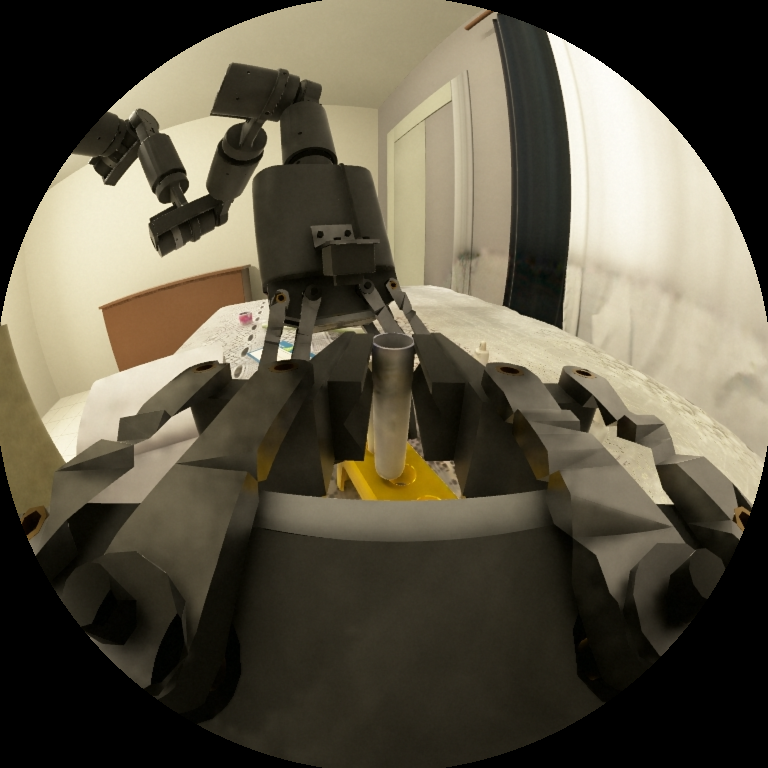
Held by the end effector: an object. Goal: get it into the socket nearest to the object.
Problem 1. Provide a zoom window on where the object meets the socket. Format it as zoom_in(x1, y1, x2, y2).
zoom_in(320, 360, 470, 510)
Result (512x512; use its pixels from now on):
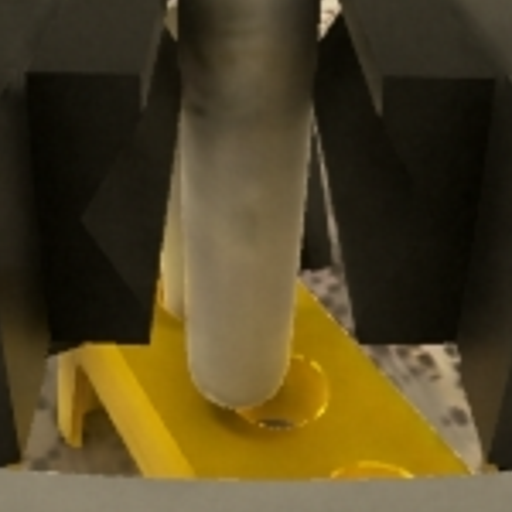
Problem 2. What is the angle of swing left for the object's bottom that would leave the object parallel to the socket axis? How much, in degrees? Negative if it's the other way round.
-1
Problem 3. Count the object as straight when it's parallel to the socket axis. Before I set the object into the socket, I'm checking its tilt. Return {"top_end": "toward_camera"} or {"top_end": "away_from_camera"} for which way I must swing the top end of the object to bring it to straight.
{"top_end": "away_from_camera"}
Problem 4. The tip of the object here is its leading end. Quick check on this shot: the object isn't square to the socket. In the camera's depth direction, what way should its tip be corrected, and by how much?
Toward the camera, 3°
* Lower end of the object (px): (237, 382)
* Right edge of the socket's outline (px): (328, 389)
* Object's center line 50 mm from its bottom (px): (246, 125)
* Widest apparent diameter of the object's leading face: 83 px
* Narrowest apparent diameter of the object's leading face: 63 px
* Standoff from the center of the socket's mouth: 1 mm
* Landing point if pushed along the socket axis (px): (237, 387)
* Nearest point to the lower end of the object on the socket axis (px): (279, 382)
